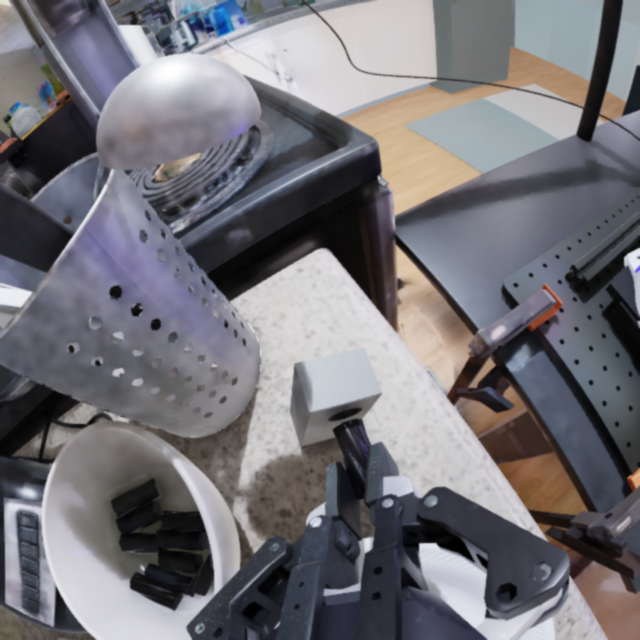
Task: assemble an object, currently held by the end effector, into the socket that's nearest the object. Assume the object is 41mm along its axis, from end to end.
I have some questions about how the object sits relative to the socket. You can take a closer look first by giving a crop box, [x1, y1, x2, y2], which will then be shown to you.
[290, 400, 400, 510]
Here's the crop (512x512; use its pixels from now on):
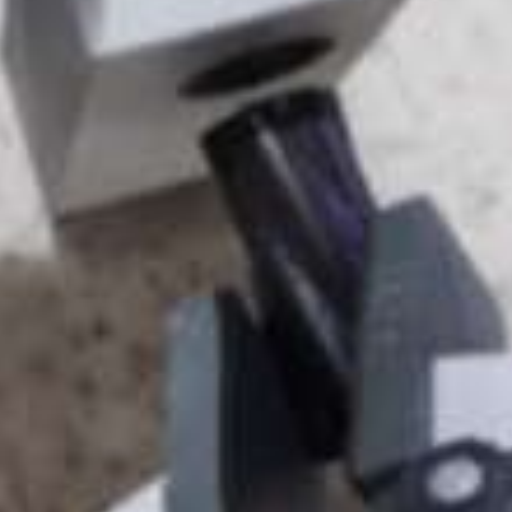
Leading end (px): [265, 109]
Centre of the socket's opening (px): [257, 68]
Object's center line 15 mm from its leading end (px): [309, 232]
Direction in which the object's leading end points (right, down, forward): [-0.29, -0.81, 0.51]
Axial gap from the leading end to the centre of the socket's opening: 4.3 mm
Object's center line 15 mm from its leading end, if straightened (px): [309, 232]
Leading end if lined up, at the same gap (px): [269, 103]
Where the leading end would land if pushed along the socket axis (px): [253, 74]

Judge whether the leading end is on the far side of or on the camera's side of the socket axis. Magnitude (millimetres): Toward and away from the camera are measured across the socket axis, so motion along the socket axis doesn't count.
Can't tell exactly from this view: somewhere between 1.0 mm to the camera's side and 9.0 mm to the far side. A closer look or another angle would help.

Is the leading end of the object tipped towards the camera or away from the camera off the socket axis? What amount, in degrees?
0°
